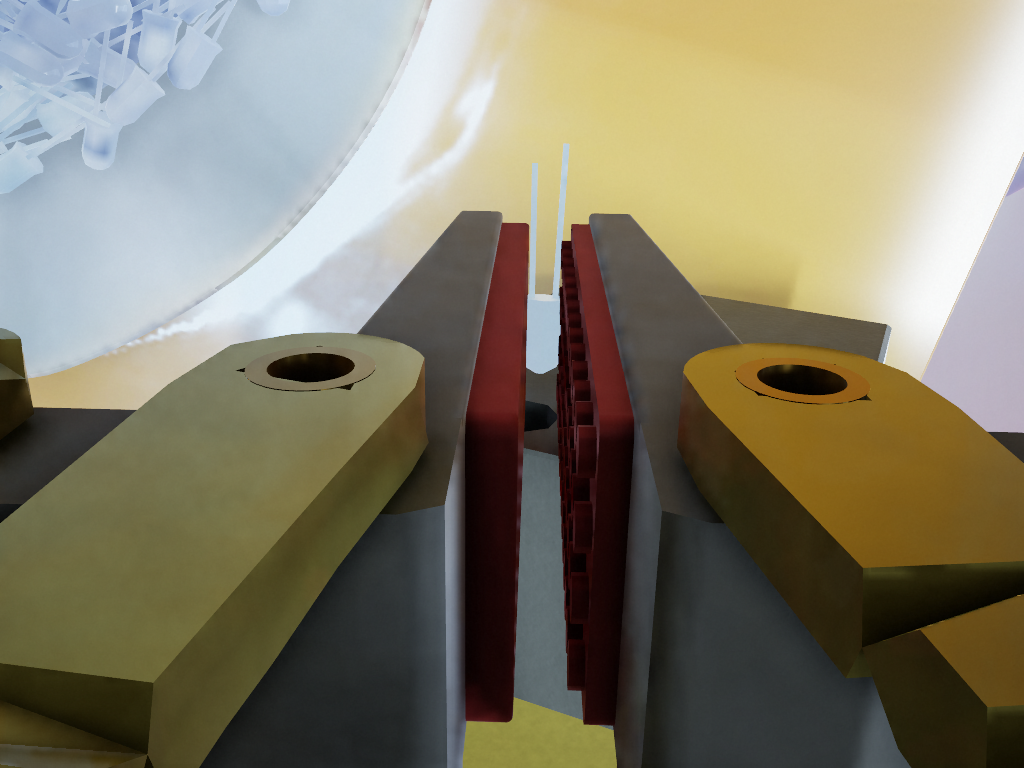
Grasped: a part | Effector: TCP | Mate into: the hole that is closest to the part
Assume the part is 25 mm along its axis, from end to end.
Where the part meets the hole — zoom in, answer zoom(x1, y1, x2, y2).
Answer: zoom(140, 110, 670, 640)
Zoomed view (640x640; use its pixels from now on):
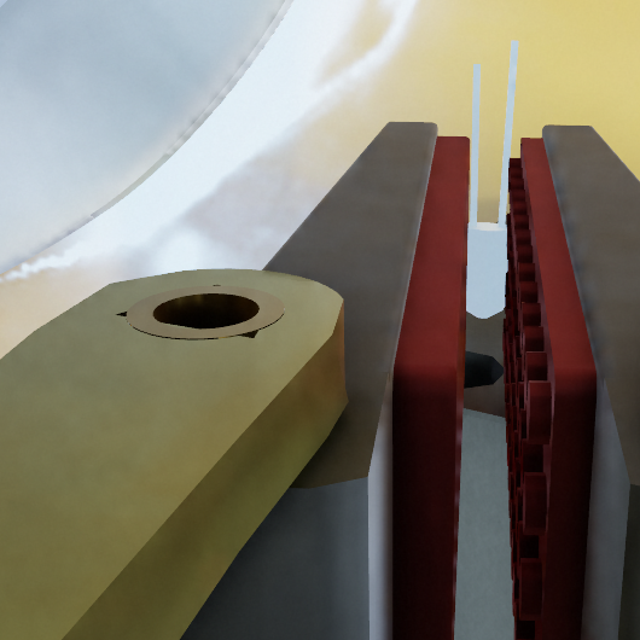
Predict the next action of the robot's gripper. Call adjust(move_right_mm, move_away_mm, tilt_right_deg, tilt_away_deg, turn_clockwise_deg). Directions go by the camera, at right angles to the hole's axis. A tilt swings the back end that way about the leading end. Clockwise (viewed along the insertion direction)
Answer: adjust(-1.9, 6.4, -1, -11, 0)
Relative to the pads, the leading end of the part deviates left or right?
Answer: Left
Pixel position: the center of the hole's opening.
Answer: (460,368)
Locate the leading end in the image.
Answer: (482,317)
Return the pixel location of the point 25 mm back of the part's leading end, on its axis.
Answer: (497,42)
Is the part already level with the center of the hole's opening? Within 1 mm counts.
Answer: No
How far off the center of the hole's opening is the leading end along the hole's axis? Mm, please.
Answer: 8.4 mm
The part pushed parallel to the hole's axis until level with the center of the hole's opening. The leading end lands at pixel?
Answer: (478,397)
